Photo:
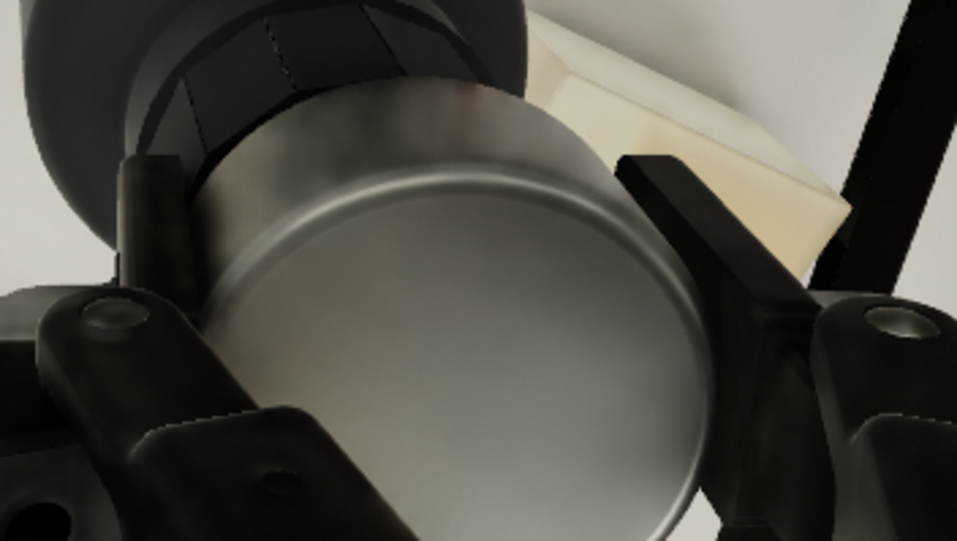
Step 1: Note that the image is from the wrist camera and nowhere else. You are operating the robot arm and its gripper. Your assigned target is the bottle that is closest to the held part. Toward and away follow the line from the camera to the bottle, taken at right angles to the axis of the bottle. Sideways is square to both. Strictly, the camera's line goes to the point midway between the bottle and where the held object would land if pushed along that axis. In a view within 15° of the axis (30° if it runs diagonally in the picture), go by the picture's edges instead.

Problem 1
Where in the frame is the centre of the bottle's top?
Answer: (365, 263)
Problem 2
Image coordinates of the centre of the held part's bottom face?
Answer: (403, 301)
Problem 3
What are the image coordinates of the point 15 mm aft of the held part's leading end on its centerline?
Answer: (428, 372)
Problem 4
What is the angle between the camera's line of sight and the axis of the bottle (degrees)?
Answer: 33
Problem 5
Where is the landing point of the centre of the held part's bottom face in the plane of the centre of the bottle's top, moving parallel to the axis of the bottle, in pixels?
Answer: (390, 274)
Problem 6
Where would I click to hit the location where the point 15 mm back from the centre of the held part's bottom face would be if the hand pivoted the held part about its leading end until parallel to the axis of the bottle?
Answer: (444, 382)
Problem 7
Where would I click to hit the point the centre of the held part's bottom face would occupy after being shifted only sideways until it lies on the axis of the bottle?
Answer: (377, 289)
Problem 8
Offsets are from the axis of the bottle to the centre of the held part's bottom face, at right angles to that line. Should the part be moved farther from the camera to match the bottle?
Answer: No
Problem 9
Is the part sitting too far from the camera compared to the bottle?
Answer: Yes
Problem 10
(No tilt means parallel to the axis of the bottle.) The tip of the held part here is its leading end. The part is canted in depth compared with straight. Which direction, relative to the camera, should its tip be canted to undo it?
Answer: Toward the camera
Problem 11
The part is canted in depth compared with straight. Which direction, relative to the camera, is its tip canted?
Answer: Away from the camera
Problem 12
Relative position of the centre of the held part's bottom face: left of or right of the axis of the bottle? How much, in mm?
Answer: 1.9 mm right
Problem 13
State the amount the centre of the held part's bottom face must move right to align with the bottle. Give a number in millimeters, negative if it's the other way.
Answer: -1.9
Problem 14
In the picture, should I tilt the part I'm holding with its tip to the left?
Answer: Yes
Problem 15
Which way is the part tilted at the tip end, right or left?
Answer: Right
